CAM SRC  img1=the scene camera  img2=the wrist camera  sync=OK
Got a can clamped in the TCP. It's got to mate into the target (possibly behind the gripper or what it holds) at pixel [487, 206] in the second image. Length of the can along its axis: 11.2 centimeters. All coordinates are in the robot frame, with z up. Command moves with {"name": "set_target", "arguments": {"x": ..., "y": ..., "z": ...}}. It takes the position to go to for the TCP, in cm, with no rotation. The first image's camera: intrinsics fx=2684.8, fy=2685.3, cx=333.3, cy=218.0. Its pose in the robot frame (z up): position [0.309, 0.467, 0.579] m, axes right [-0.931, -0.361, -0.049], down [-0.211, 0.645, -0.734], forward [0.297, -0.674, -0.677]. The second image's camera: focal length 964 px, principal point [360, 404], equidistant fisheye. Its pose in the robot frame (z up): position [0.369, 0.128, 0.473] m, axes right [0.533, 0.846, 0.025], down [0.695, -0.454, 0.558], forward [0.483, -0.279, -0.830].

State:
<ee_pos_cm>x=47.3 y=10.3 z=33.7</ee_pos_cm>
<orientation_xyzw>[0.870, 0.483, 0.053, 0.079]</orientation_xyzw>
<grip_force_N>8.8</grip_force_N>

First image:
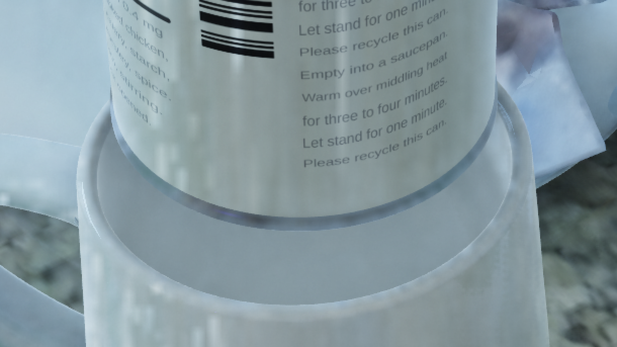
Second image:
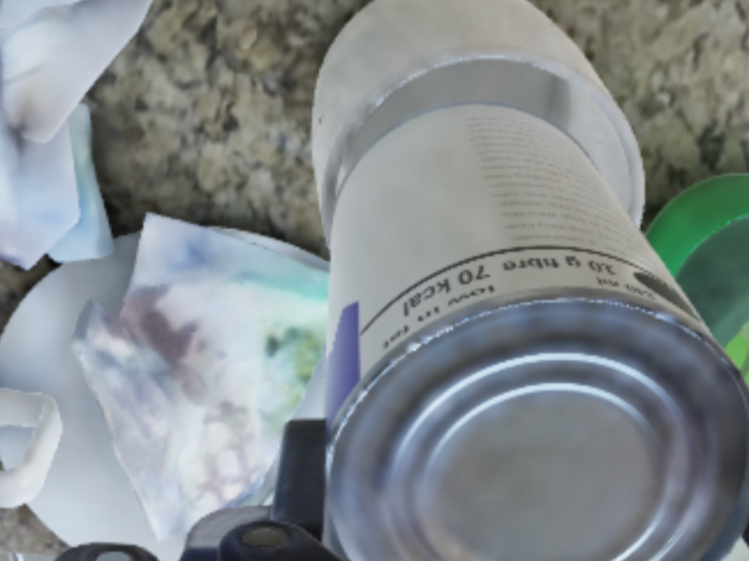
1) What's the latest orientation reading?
[0.870, 0.483, 0.053, 0.079]
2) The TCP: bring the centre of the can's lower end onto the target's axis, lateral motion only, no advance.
{"name": "set_target", "arguments": {"x": 47.1, "y": 11.0, "z": 33.7}}
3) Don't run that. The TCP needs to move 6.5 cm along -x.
{"name": "set_target", "arguments": {"x": 40.8, "y": 10.3, "z": 33.7}}
